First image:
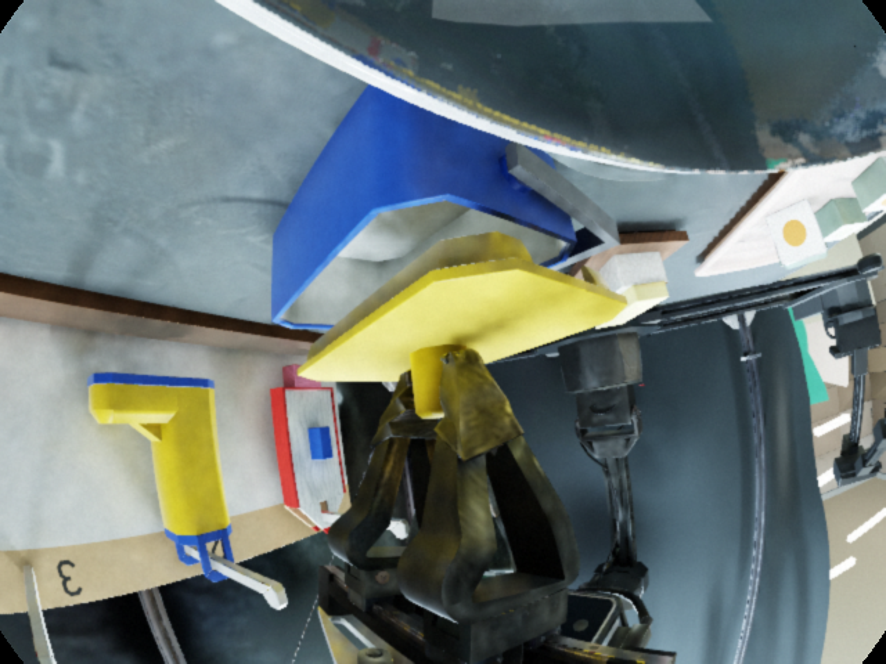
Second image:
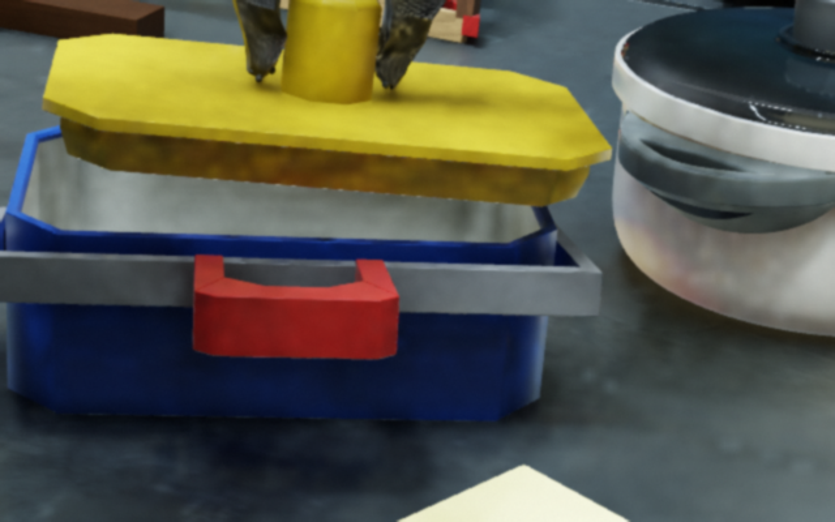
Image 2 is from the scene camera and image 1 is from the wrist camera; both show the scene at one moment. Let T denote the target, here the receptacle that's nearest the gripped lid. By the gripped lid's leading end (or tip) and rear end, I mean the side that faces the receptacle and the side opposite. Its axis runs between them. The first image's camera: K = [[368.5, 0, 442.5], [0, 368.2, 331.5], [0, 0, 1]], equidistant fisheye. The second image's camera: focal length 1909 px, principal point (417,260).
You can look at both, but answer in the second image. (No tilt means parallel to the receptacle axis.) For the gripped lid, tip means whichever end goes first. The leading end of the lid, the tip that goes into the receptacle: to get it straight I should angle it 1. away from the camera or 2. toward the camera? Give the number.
1
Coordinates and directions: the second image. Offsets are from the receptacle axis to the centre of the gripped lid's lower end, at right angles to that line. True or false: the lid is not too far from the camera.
True
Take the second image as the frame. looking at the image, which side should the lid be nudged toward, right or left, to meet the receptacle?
left
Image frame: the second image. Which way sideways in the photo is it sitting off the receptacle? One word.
right
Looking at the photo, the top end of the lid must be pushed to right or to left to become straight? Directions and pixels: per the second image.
left
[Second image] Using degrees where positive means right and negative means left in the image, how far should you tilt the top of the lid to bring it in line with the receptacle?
-3.1°
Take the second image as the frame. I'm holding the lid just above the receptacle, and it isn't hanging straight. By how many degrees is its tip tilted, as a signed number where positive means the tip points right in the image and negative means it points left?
-3.1°
